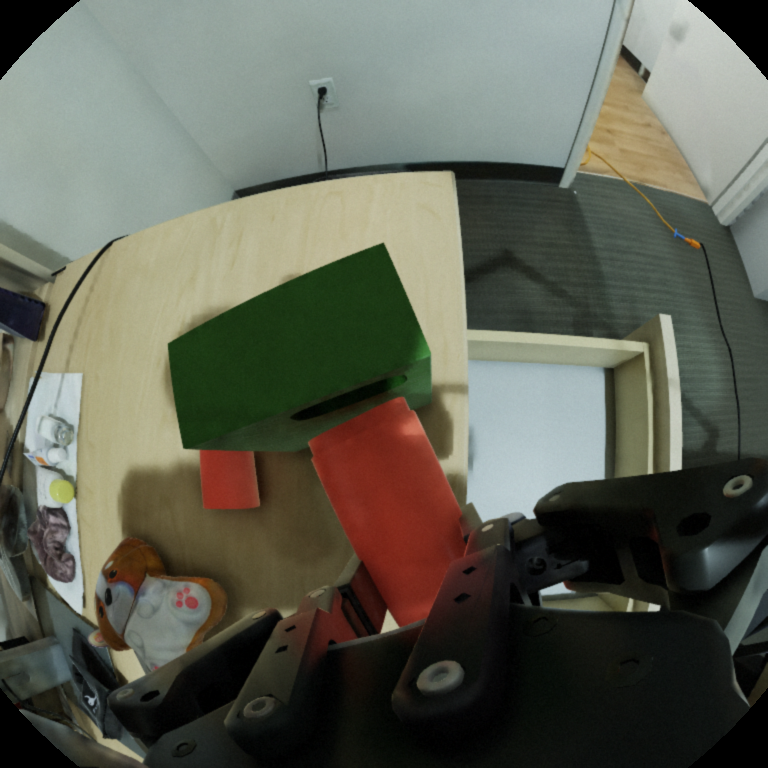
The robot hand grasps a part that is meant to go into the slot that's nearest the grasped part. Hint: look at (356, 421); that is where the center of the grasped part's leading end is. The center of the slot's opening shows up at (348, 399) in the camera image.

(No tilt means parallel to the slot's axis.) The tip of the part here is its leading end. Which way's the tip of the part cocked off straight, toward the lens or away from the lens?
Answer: Away
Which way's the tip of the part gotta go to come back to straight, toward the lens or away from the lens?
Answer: Toward
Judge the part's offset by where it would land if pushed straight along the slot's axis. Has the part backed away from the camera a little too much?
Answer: Yes
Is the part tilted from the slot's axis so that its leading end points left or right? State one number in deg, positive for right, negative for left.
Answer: -5.8
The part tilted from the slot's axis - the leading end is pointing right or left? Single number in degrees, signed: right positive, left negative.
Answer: -5.8
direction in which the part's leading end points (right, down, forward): [-0.42, -0.87, 0.24]
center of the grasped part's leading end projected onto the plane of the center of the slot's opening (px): (350, 404)
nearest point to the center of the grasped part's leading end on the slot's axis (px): (354, 417)
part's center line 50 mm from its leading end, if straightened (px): (400, 545)
